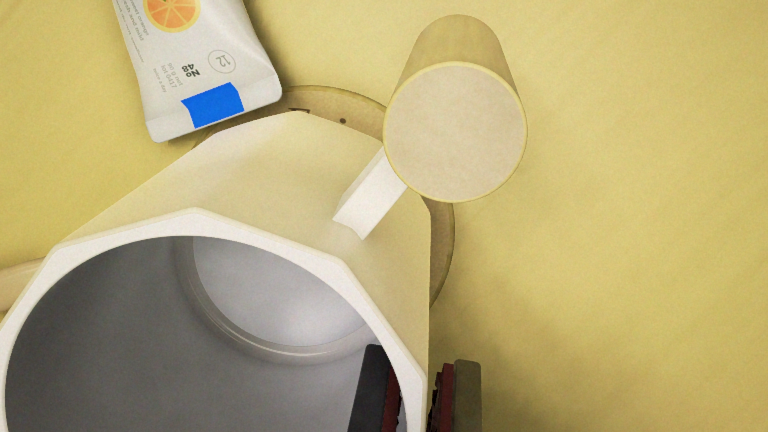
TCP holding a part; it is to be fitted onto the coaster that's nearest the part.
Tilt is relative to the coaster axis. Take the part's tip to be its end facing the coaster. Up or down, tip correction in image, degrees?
Down 8°

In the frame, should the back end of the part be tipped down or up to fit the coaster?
up

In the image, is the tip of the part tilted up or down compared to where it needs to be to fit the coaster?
up
